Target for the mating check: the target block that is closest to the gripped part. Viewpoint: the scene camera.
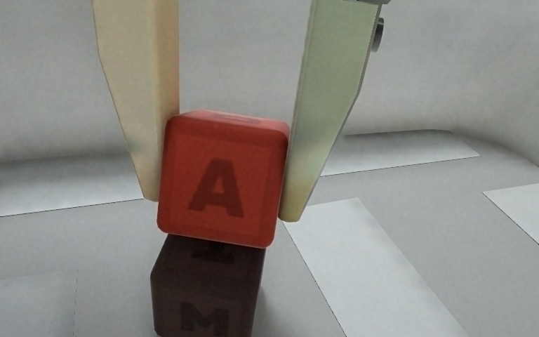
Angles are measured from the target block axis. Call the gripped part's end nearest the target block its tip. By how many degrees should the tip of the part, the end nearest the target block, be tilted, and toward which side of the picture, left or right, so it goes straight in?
4° to the right
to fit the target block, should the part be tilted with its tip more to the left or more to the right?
right
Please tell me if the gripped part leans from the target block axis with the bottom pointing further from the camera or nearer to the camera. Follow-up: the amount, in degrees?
Nearer, 24°
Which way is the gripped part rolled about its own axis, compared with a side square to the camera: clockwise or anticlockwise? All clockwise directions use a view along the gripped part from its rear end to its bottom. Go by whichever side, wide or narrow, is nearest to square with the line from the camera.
Clockwise
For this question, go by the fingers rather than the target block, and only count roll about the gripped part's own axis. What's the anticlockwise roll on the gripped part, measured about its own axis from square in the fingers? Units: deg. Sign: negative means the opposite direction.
0
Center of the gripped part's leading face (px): [222, 224]
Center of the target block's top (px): [214, 244]
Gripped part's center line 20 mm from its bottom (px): [229, 164]
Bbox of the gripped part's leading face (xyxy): [155, 202, 275, 252]
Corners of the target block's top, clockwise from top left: [180, 205], [267, 219], [255, 291], [150, 273]
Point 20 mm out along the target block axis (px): [216, 198]
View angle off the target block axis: 43°
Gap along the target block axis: 9.0 mm
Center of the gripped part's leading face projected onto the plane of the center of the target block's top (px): [220, 243]
